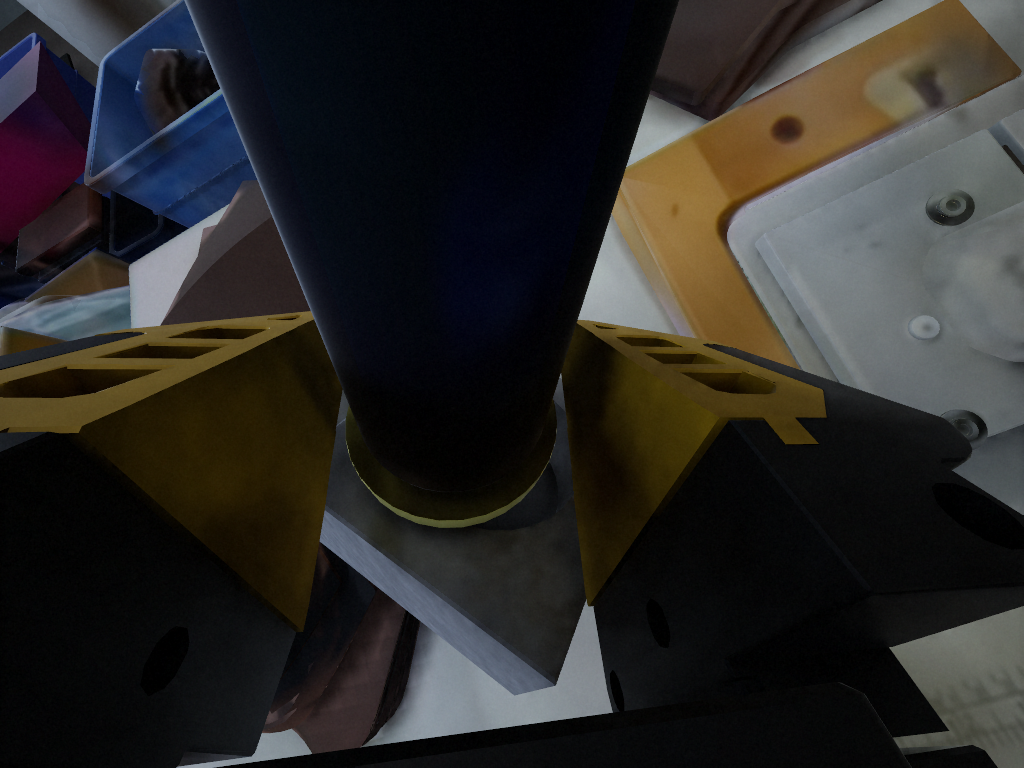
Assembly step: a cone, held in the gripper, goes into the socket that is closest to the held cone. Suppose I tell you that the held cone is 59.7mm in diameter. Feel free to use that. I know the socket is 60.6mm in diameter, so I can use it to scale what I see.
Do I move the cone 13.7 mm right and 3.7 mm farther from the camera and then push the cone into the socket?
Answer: No. Tilt the cone's tail end 2° right and 12° farther from the camera, pivoting on its leading end. Then make that move, and push it straight in.

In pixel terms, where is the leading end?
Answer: [456, 424]

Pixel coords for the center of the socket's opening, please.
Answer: [496, 439]

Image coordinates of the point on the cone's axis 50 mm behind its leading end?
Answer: [453, 312]

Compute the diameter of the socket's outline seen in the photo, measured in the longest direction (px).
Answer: 182 px

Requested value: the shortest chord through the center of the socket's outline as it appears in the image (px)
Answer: 152 px

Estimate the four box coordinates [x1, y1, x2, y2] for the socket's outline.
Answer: [402, 374, 582, 530]

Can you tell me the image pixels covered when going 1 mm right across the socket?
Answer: 3.0

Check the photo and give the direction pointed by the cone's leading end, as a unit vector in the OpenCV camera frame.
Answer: [-0.13, 0.52, 0.84]

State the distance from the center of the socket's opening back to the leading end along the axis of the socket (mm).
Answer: 8.7 mm

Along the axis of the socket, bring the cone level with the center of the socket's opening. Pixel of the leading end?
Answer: [454, 440]

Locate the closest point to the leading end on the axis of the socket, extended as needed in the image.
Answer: [500, 423]
